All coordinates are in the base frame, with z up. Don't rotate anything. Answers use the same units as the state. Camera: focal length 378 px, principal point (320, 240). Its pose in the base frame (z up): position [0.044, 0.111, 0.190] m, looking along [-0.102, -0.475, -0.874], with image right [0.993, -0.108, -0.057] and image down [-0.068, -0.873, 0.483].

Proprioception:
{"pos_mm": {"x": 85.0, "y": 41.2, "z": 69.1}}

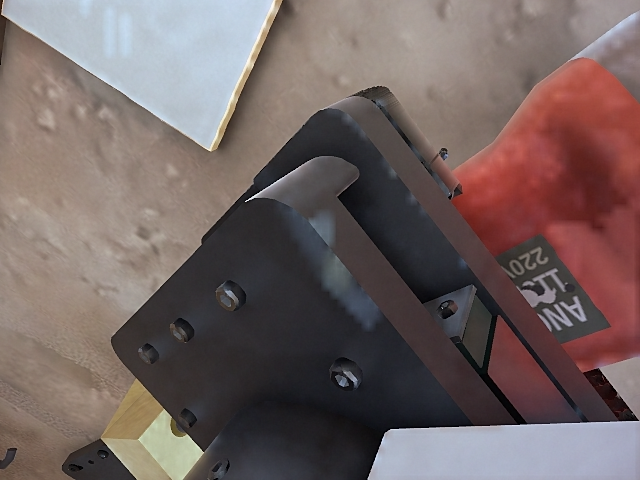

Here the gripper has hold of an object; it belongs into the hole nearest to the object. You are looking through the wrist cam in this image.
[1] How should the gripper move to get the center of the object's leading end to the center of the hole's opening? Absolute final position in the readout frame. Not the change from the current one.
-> {"x": 83.1, "y": 40.8, "z": 68.8}
